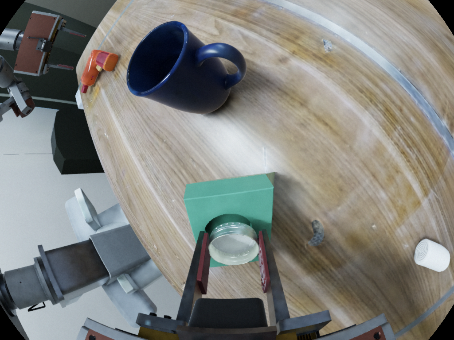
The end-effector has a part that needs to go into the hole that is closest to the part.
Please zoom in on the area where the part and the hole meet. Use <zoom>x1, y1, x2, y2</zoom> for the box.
<zoom>180, 170, 290, 280</zoom>
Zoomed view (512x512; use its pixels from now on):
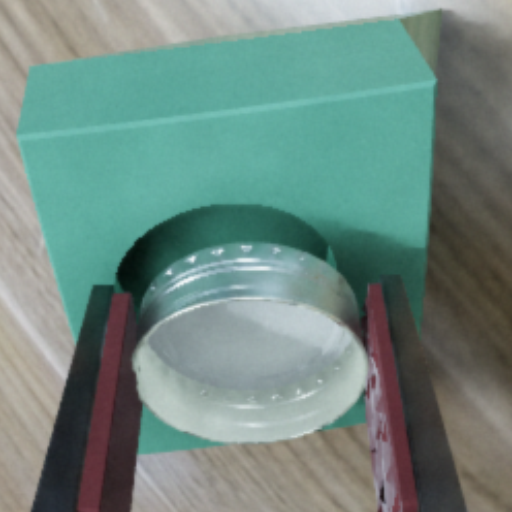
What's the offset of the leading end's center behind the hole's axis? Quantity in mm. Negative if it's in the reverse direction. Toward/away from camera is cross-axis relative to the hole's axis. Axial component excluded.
-0.8
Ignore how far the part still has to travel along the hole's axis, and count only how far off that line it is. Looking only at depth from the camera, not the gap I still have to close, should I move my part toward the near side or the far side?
Toward the far side.
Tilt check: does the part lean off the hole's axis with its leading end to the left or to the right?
right
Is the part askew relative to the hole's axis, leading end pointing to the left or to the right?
right
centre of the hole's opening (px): (226, 289)
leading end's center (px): (249, 319)
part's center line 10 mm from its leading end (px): (249, 362)
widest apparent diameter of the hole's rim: 223 px
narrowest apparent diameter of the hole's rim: 157 px
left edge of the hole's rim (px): (116, 305)
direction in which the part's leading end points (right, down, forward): [0.02, -0.43, 0.90]
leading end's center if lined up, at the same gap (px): (231, 325)
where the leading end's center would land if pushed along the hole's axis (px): (242, 284)
